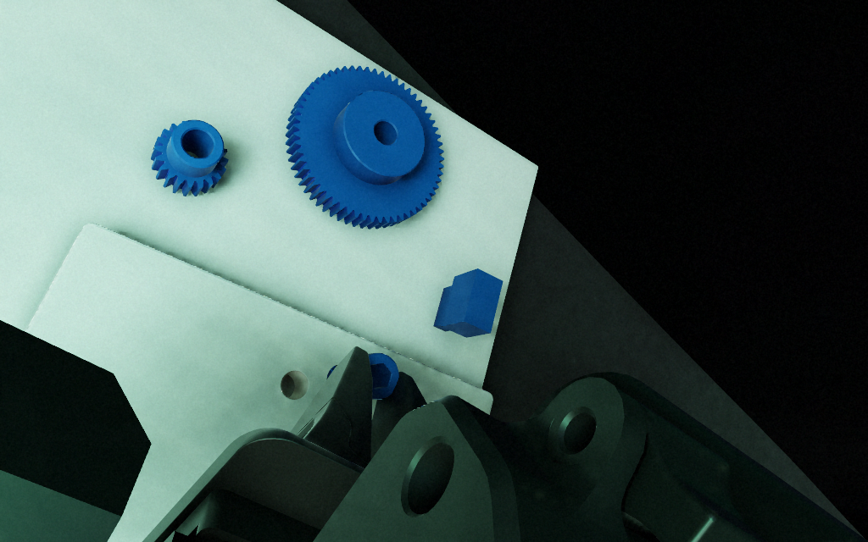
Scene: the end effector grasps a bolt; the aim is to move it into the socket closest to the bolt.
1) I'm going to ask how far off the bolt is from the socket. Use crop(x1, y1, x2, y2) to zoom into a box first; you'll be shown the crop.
crop(220, 320, 370, 470)
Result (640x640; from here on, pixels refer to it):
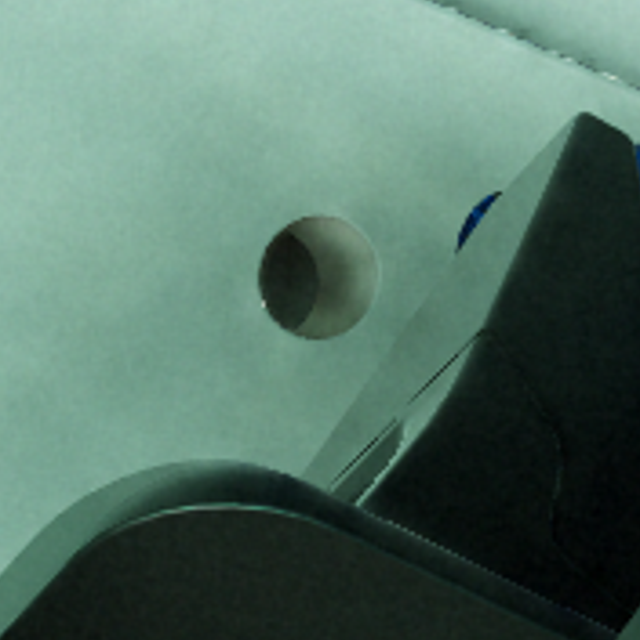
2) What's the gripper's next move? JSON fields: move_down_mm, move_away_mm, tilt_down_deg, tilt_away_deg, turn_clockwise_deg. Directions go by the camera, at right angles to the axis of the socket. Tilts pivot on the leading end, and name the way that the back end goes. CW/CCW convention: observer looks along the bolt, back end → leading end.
{"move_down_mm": 0.4, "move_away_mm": -9.8, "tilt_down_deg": -2, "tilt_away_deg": -1, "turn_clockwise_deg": 0}
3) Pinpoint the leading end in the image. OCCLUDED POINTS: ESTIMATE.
(506, 246)
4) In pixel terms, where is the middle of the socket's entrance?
(319, 276)
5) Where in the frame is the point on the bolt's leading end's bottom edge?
(511, 303)
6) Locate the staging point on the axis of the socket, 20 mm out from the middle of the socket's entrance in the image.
(413, 265)
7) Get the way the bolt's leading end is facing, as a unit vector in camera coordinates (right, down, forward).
[-0.52, 0.16, 0.84]
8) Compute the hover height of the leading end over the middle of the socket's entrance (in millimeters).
12.7
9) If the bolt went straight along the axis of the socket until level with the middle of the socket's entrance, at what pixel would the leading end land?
(443, 255)
